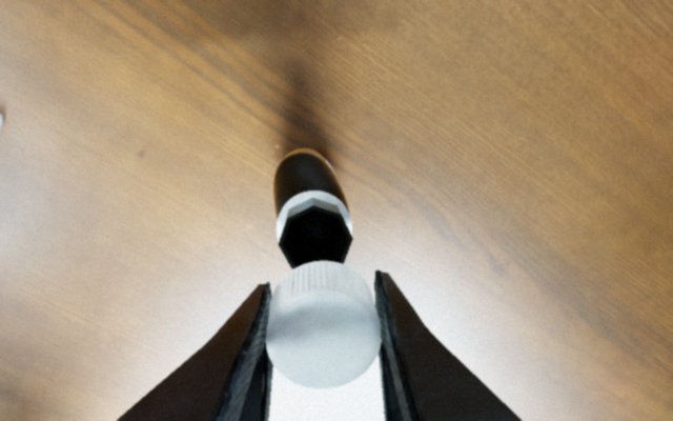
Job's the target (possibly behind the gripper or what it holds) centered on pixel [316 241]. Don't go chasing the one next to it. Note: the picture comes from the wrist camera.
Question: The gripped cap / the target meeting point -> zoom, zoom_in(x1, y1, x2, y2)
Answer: zoom_in(190, 150, 430, 390)
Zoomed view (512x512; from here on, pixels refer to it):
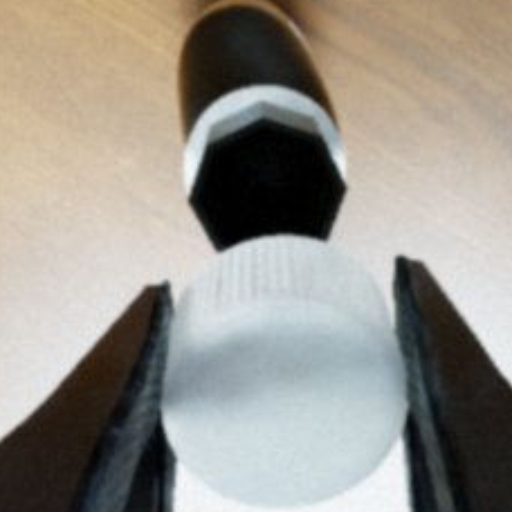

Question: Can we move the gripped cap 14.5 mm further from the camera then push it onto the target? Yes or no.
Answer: No. That move goes the wrong way. Move the gripped cap 14.5 mm nearer to the camera. Then slide it straight on.

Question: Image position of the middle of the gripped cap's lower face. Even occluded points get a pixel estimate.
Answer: (281, 335)

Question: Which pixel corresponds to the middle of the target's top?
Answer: (268, 194)

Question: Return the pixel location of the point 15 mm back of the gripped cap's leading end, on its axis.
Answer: (286, 404)

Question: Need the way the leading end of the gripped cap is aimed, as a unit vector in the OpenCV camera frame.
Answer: [-0.08, -0.27, 0.96]

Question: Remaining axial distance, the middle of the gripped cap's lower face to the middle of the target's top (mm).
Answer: 18.1 mm

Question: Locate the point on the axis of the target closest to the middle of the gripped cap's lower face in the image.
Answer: (272, 238)

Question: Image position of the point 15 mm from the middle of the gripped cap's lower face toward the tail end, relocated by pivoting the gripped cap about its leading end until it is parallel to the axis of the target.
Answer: (288, 400)

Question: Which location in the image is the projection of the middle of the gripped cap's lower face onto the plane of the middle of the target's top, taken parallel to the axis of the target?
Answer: (276, 278)
